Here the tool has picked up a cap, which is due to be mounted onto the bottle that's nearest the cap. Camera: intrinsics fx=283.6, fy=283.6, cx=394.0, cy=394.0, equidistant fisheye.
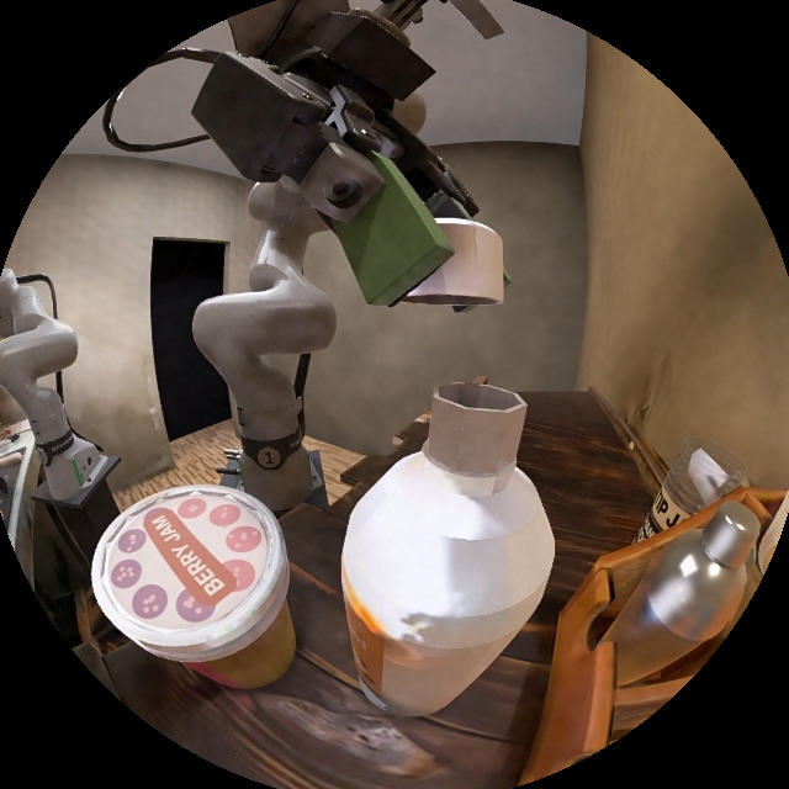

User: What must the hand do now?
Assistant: Swing the cap's upper end 3° right and 3° towards the camera, pivoting on its lower end. Shift the cap 11.5 mm right and 8.2 mm towards the camera. Then slide it straight on.
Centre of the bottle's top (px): [478, 395]
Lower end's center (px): [447, 301]
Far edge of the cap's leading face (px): [450, 305]
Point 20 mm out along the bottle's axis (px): [486, 322]
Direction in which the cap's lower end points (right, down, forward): [0.00, 0.97, 0.23]
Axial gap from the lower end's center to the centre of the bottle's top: 25.2 mm
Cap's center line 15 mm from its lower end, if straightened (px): [449, 251]
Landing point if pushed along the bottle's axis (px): [440, 383]
